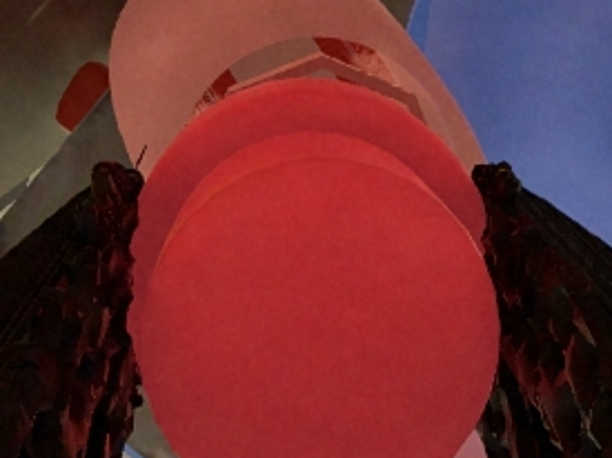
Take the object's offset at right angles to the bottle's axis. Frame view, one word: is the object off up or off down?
down
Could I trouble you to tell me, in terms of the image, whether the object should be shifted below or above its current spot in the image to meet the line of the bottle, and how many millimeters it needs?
Above, 4.7 mm
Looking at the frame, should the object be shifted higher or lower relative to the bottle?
Higher
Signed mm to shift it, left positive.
-2.1 mm
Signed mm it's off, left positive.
2.1 mm
